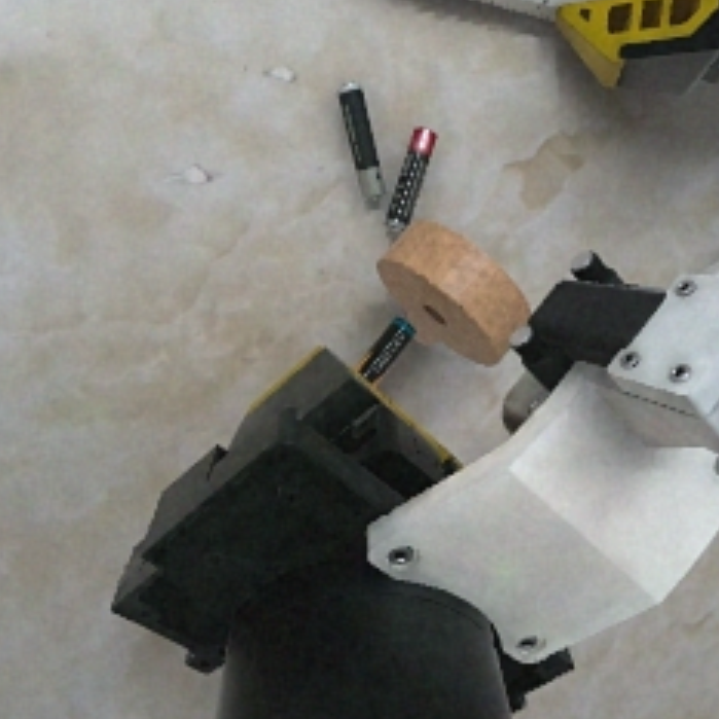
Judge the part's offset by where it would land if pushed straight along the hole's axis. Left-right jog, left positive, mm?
-5.7 mm
